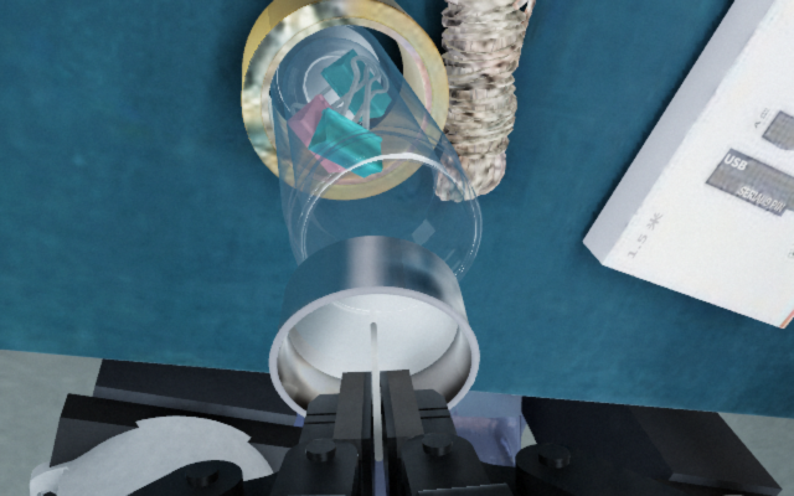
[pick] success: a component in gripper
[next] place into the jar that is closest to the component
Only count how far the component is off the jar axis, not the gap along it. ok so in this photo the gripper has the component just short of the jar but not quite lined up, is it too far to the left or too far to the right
too far to the left
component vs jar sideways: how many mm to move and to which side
11.1 mm, right
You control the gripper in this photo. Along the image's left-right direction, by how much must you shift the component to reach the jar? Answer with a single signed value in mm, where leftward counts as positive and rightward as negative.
-11.1 mm
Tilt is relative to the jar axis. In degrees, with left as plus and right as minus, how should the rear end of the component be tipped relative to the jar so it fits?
-9°
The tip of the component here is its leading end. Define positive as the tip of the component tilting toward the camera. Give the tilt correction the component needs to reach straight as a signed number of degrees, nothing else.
-5
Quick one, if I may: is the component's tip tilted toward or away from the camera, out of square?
Toward
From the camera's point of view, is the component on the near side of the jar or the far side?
The near side.
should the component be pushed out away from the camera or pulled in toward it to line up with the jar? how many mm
pushed out away from the camera, 5.2 mm
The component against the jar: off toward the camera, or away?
toward the camera
